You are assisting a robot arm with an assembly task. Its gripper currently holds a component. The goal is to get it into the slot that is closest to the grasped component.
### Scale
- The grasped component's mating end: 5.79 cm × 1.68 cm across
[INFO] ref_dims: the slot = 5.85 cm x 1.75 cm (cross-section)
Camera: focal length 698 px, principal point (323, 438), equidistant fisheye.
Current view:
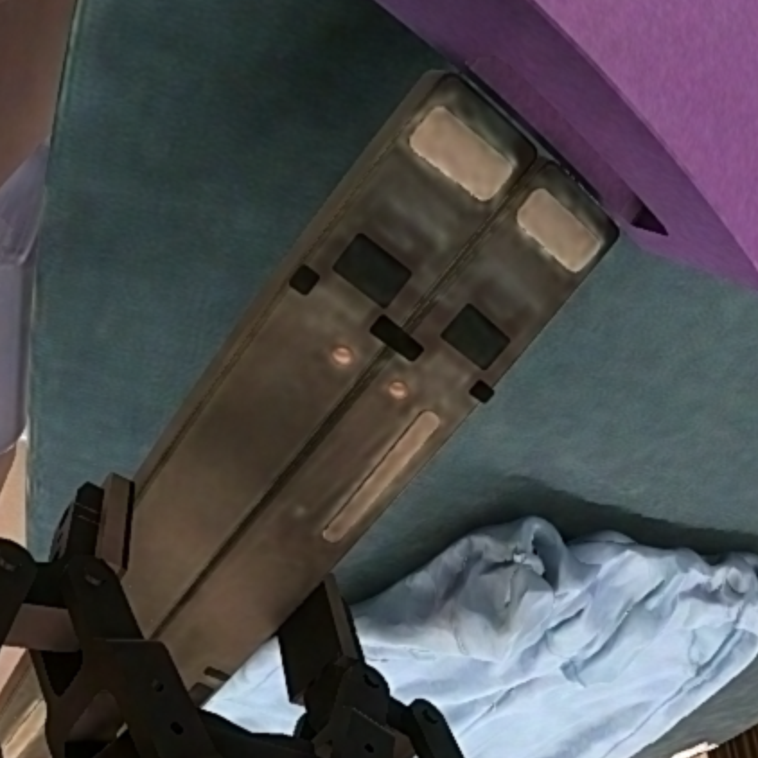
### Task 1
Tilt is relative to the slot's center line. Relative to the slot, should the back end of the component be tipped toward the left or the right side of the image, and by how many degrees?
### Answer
Toward the right side, 3 degrees
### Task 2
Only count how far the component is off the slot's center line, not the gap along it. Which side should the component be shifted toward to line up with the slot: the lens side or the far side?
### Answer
the lens side
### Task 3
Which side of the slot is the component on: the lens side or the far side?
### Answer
the far side
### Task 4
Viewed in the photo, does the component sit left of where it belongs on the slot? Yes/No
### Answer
Yes
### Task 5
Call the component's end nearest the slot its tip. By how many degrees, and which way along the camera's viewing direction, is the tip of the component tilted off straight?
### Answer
8° toward the camera
